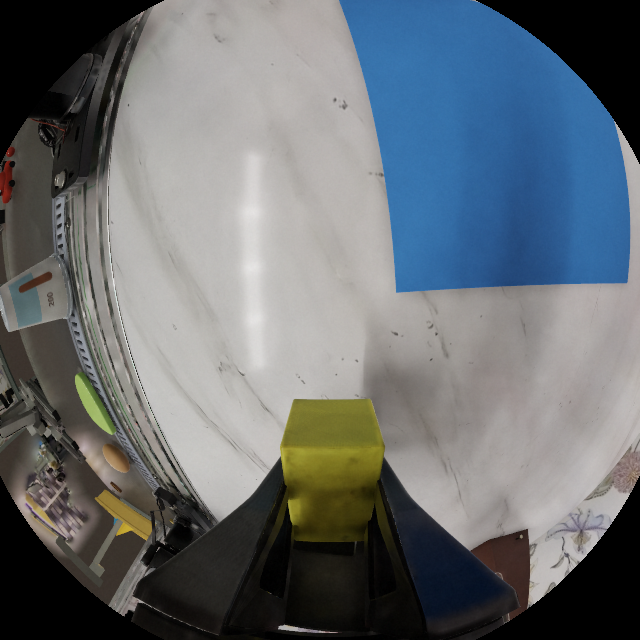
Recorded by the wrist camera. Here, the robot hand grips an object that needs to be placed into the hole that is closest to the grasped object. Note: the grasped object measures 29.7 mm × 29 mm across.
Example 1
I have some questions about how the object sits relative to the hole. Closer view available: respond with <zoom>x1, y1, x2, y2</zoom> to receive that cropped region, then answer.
<zoom>200, 410, 400, 610</zoom>
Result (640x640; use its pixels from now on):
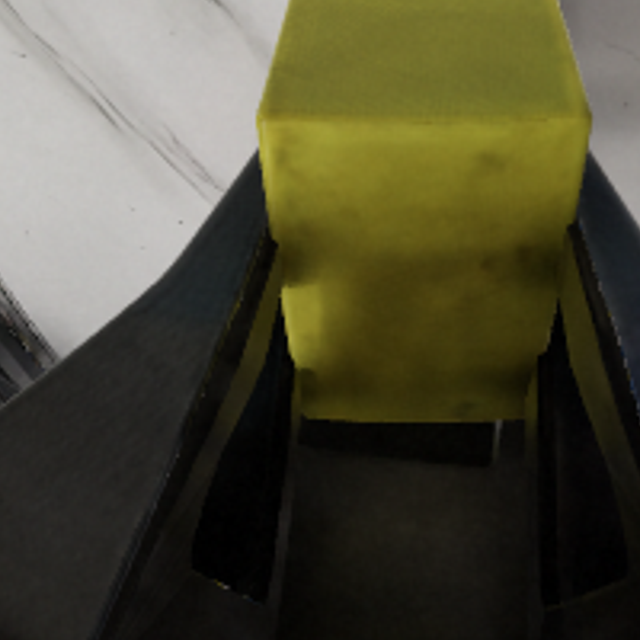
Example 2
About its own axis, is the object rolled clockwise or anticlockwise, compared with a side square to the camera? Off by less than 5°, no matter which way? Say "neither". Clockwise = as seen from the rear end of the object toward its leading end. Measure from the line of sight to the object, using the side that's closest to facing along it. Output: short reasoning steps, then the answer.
Across its leading end, its midline runs from (312, 339) to (521, 339)
Square to the camera, that would run from (312, 337) to (521, 341)
So it's rolled about 1° anticlockwise
Answer: neither
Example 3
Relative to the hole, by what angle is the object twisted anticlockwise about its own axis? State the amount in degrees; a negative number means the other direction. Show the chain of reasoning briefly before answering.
Across its leading end, its midline runs from (312, 339) to (521, 339)
Matched to the hole, that would run from (314, 329) to (522, 349)
So it's rolled about 7° anticlockwise
Answer: 7
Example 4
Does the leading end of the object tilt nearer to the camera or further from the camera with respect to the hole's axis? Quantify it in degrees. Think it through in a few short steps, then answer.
If it were straight, the object would be seen about 23° from end-on
It's seen about 33° from end-on
Its rear end leans 33 - 23 = 10° further from the camera, so its leading end points nearer to the camera
Answer: 10° nearer
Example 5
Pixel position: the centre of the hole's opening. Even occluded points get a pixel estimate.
(397, 366)
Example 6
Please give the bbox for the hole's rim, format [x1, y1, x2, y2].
[266, 270, 512, 468]
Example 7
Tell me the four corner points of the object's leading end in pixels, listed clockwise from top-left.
(321, 267), (513, 268), (530, 421), (300, 420)
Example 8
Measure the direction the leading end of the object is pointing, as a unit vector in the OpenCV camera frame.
[0.01, 0.98, 0.19]
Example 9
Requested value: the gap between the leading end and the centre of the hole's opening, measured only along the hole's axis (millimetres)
9.8
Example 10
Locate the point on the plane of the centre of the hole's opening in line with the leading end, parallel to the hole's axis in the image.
(416, 365)
